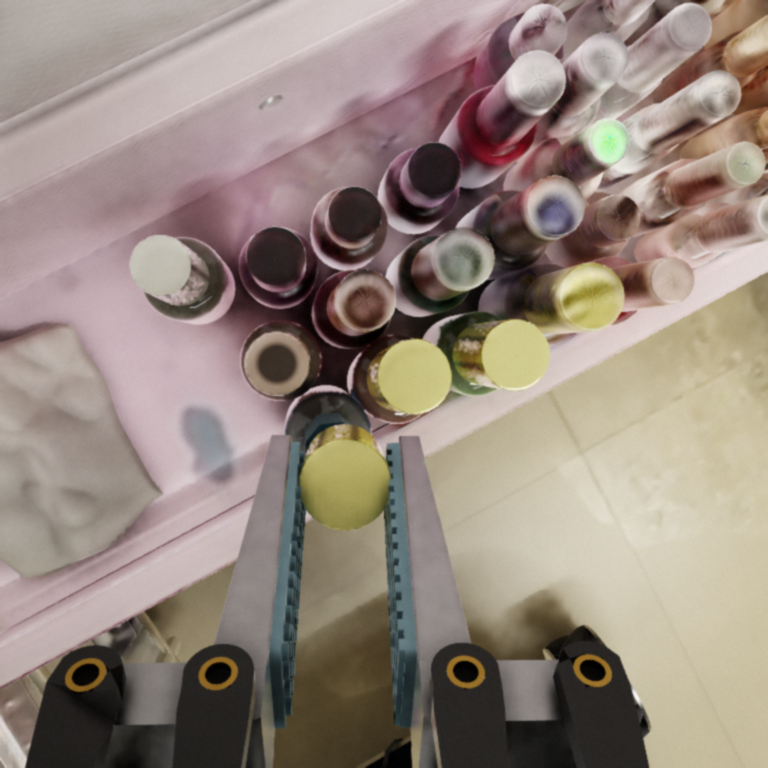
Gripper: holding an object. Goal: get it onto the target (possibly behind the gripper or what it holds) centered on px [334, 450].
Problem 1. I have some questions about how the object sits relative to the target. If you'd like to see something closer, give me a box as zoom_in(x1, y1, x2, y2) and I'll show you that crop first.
zoom_in(280, 410, 410, 540)
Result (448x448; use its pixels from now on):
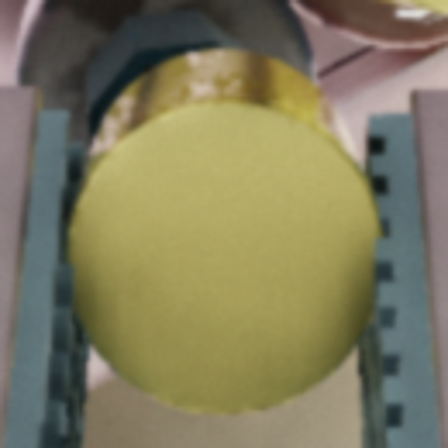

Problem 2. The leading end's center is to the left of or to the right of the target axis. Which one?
Right

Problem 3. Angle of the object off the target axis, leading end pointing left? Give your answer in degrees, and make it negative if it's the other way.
-3.1

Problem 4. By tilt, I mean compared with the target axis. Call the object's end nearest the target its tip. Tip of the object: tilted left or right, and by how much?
Right by 3.1°

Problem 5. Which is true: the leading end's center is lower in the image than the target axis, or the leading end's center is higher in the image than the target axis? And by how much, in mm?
Lower, 2.3 mm

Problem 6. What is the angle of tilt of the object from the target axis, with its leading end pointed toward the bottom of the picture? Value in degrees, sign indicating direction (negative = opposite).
+0.8
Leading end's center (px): (222, 183)
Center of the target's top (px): (186, 140)
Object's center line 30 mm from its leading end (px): (224, 245)
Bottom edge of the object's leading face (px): (222, 318)
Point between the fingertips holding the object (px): (225, 252)
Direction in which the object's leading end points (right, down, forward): [-0.06, -0.03, 1.00]
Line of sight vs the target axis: 8.1°

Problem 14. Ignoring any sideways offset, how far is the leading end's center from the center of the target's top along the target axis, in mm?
Unclear when looking along the axis: probably 4 to 26 mm. A side view would settle it.
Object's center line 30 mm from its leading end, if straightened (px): (249, 251)
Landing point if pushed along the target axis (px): (216, 168)
